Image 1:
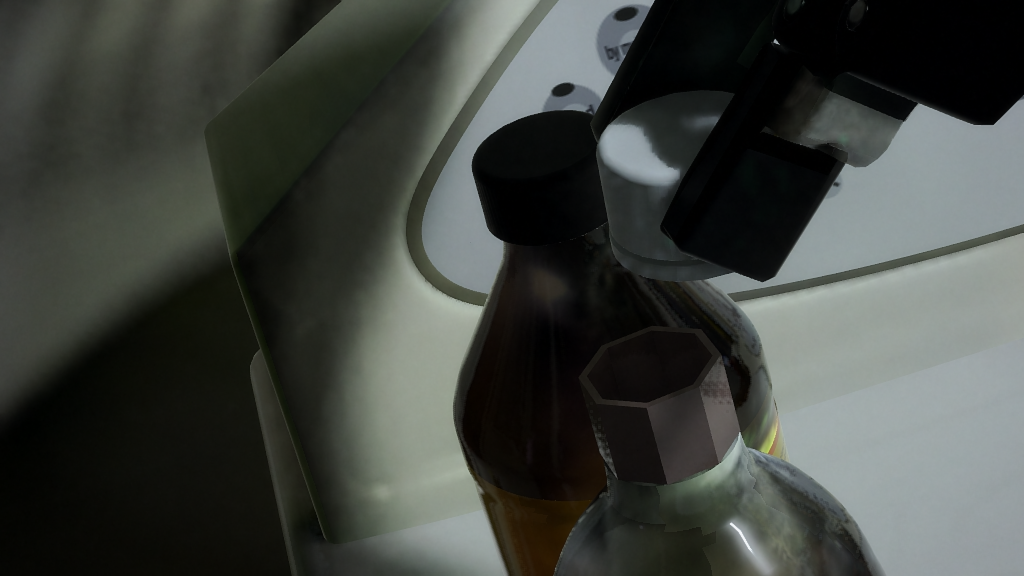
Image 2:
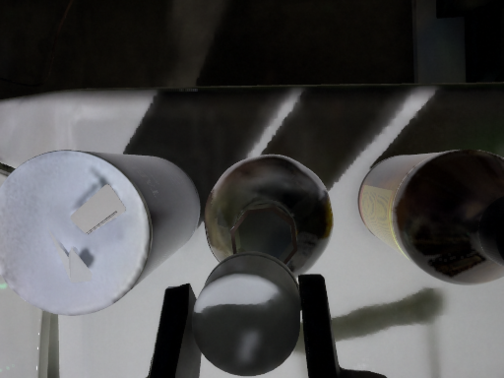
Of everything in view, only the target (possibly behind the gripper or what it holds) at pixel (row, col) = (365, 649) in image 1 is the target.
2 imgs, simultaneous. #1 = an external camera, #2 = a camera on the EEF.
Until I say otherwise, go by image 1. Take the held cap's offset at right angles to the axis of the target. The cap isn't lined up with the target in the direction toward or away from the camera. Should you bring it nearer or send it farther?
Farther
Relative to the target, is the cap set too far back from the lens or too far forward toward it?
Too far forward toward the lens, 1 mm.
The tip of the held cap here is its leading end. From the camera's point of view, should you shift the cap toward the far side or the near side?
The far side
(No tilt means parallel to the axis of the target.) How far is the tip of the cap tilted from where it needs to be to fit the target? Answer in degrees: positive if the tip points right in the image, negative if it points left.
-3°
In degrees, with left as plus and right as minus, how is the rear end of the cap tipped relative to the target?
-3°
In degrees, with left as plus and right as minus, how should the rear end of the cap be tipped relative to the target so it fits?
+3°
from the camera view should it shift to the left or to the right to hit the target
to the left
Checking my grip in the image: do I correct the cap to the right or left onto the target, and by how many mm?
Left, 14 mm
